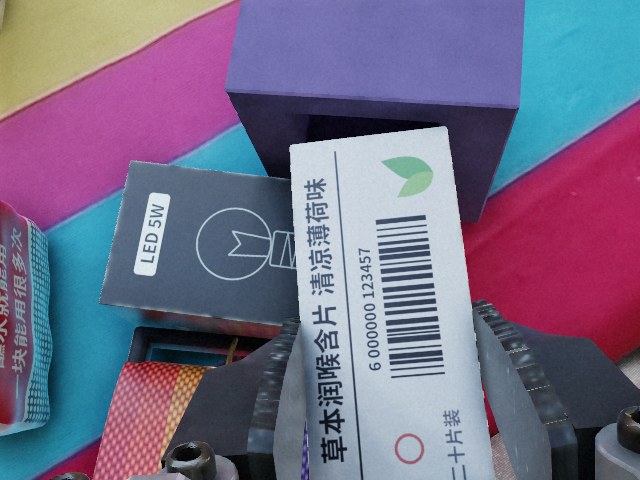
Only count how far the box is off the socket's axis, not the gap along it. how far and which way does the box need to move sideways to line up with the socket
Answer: 1.6 mm left
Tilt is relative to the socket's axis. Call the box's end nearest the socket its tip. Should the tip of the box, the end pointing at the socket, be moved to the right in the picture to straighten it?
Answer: Yes
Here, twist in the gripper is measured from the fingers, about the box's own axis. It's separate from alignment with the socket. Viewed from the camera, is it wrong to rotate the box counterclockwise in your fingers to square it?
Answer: Yes
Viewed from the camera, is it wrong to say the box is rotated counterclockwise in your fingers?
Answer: No
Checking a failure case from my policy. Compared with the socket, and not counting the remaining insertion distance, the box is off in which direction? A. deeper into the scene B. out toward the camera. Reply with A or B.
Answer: B
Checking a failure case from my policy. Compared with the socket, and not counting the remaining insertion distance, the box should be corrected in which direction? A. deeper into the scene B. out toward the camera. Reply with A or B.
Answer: A
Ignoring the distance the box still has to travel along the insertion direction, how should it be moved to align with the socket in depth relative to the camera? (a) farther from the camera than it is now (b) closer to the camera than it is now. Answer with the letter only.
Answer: a
